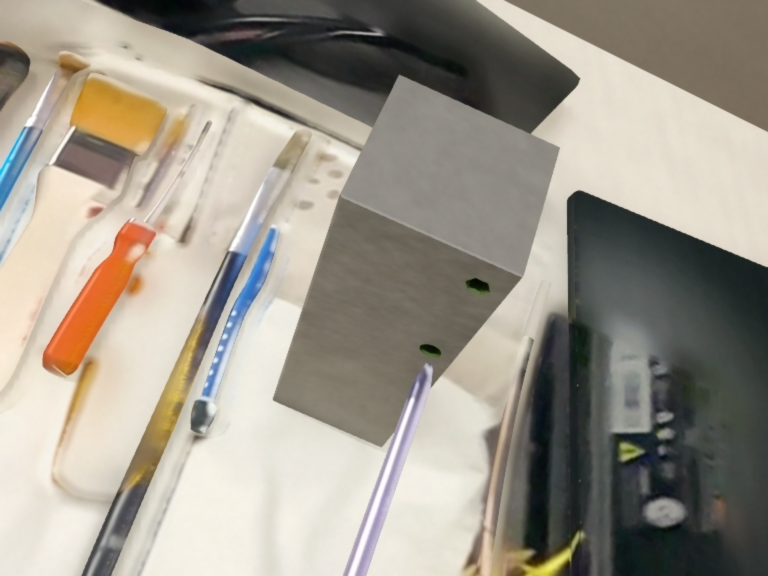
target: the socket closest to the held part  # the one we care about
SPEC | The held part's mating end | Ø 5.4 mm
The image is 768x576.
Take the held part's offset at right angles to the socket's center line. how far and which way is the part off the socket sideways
1.0 mm right
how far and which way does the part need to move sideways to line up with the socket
1.0 mm left
